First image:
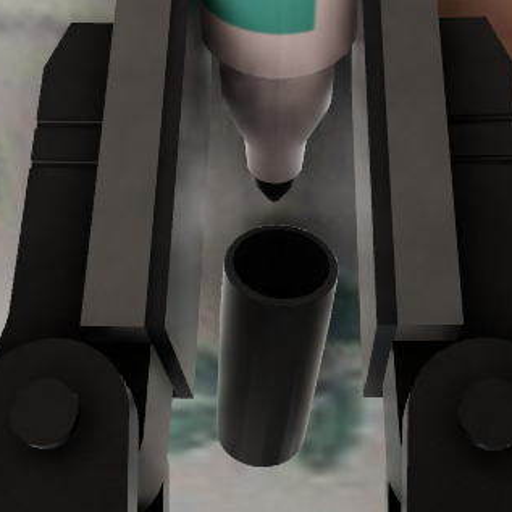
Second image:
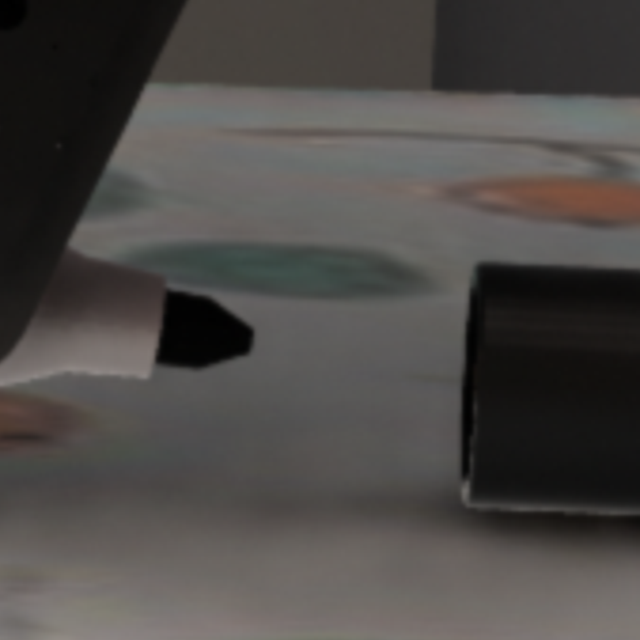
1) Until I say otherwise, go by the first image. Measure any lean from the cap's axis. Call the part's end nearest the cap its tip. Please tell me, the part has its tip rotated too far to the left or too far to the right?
Too far to the right.
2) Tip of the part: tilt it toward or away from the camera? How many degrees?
Toward, 8°
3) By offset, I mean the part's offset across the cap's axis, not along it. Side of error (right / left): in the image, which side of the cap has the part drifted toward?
Left
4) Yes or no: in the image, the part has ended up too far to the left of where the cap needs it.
Yes
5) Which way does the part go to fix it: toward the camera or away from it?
Away from the camera, 2.6 mm.
